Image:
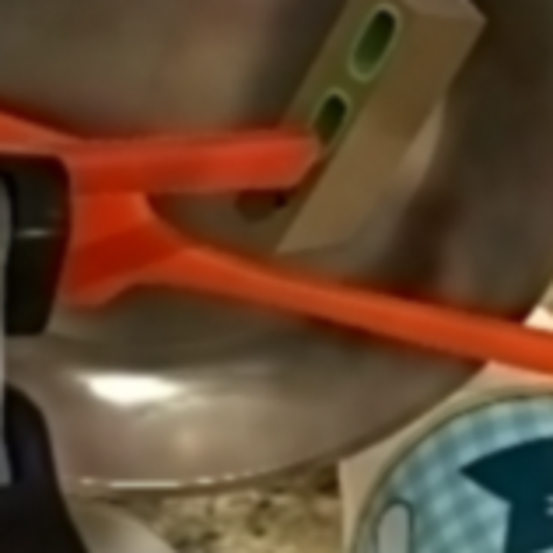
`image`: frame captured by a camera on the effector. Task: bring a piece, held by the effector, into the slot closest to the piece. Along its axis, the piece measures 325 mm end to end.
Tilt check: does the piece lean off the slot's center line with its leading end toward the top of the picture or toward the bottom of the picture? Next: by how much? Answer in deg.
0.0 degrees
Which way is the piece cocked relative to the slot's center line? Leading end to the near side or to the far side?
Near side
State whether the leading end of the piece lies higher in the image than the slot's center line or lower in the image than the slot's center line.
Lower
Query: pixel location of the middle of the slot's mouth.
[325, 125]
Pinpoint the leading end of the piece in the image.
[308, 156]
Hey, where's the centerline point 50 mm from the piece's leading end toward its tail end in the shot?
[177, 164]
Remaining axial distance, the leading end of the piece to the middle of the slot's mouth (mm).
9 mm
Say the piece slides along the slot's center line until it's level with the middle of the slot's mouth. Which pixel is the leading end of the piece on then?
[328, 154]
